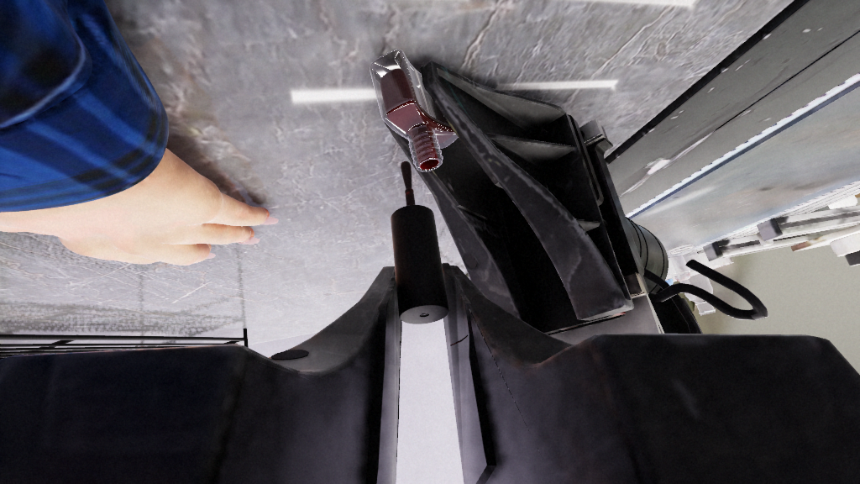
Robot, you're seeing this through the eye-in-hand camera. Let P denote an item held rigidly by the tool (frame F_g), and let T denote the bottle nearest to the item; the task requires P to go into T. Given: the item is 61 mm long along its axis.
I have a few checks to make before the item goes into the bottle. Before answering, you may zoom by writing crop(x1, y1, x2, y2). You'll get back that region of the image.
crop(330, 110, 470, 250)
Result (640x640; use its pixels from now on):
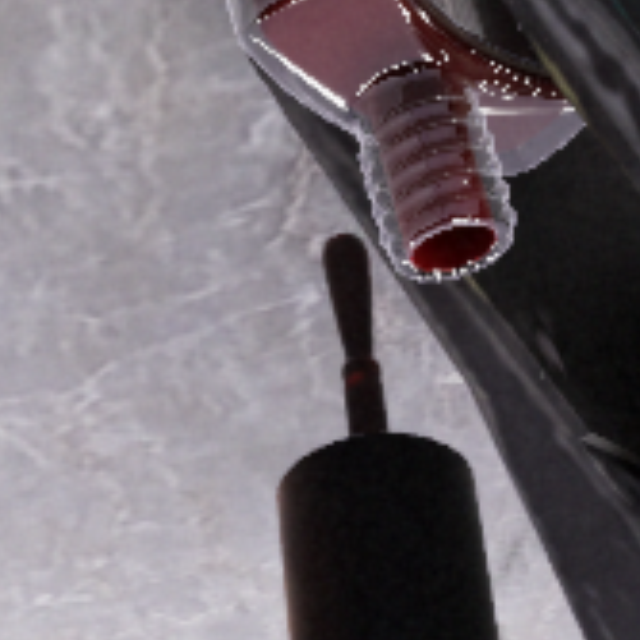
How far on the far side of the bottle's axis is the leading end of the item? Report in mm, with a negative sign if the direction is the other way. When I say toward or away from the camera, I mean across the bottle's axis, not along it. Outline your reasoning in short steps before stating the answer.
Leading end at [343, 244], bottle at [453, 248]
Gap along the axis ≈ 1.3 mm
Pushed straight in, it lands at [340, 230]
Its miss has a component of 44.3 px to the near side
Scale that way ≈ 5.68 px/mm
Offset = 44.3 / 5.68 = 7.8 mm
Answer: -7.8
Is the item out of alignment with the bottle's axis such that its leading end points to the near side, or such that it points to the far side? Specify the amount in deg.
14° to the far side
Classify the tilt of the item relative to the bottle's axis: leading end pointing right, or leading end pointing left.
Right
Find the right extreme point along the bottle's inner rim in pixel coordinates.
[495, 238]
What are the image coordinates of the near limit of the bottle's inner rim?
[450, 228]
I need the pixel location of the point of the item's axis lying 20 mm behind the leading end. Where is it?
[367, 438]
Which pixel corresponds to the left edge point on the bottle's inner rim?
[412, 258]
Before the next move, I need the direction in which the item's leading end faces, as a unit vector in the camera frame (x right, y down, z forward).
[-0.12, -0.85, 0.52]
